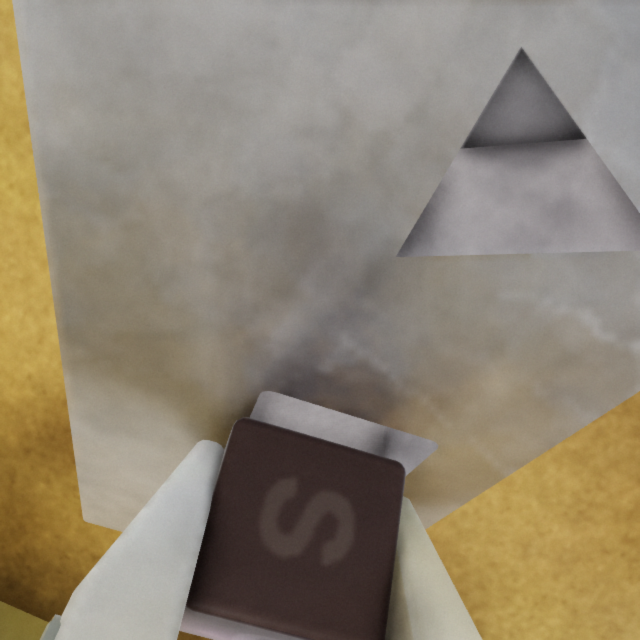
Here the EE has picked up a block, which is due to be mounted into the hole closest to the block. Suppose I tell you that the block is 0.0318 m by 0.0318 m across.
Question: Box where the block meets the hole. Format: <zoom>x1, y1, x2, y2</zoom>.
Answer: <zoom>100, 270, 470, 640</zoom>
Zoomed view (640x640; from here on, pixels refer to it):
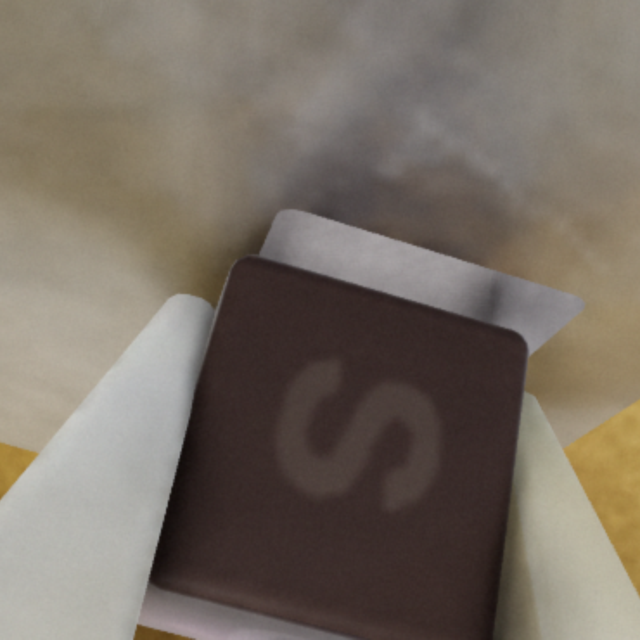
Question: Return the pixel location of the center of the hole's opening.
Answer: (394, 312)
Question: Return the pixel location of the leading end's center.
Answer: (354, 337)
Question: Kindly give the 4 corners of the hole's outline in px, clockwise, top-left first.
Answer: (280, 204), (593, 300), (482, 397), (229, 322)
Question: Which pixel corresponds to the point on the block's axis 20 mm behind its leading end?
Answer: (314, 519)
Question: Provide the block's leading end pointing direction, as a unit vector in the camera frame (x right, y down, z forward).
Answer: [0.19, -0.81, 0.56]
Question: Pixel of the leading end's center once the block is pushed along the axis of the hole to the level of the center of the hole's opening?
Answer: (358, 320)
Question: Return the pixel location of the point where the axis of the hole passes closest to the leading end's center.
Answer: (390, 330)
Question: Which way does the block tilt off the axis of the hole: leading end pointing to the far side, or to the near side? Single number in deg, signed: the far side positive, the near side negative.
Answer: -1.3
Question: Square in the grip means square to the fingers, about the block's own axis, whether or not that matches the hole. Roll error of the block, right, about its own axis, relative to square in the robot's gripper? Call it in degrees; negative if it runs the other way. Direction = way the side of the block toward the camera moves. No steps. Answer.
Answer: -0.8
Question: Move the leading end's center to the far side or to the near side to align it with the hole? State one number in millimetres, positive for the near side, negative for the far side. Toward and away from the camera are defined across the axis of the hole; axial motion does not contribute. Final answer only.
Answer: 4.1
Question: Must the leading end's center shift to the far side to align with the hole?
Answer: no
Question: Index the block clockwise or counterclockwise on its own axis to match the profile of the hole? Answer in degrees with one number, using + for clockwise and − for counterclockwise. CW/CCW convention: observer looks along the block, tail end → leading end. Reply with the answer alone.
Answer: 0.9
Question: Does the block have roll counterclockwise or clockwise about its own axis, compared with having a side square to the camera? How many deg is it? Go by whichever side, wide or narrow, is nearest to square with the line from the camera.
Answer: 8.7° clockwise
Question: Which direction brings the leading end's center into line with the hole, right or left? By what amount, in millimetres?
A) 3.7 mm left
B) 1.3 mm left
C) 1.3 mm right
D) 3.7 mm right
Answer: D
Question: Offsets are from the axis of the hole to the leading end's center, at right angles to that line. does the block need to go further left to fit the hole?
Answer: no
